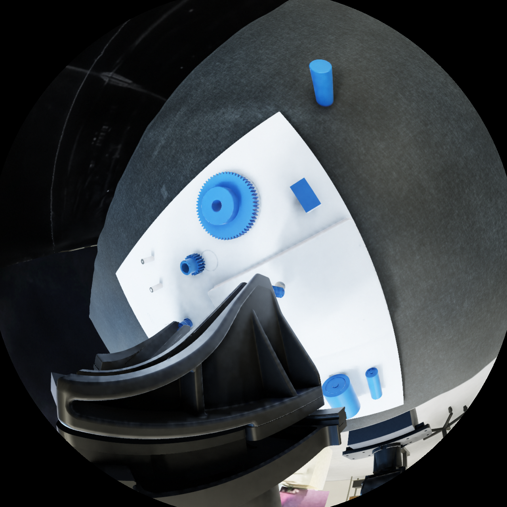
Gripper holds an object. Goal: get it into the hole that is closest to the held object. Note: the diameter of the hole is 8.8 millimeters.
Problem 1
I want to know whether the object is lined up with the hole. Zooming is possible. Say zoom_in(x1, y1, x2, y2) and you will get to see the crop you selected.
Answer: zoom_in(240, 240, 340, 340)
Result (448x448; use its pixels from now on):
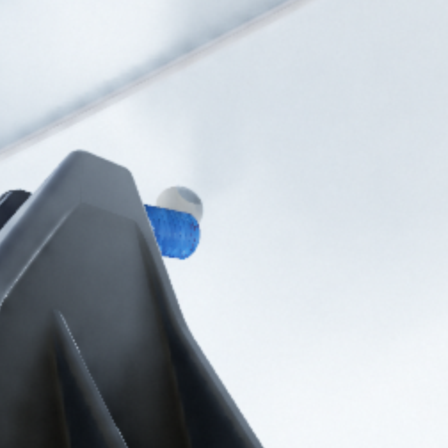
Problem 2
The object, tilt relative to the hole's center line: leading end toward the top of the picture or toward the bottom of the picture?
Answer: down
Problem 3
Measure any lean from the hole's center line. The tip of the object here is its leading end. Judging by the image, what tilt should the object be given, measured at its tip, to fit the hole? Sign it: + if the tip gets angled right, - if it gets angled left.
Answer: -29.3°
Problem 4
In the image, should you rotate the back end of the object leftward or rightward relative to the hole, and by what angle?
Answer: Rightward, 29.3°
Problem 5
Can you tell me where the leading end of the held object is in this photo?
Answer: (182, 235)
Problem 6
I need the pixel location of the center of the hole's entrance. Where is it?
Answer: (179, 209)
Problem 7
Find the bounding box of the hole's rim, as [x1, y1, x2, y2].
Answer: [155, 186, 202, 231]
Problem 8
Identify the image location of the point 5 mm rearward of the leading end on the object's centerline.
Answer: (163, 232)
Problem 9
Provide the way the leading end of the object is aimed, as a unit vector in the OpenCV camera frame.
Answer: [0.75, 0.26, 0.61]
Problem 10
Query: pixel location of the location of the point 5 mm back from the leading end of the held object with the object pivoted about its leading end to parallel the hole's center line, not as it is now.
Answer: (175, 247)
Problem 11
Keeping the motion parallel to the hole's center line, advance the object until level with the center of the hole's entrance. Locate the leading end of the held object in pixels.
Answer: (196, 214)
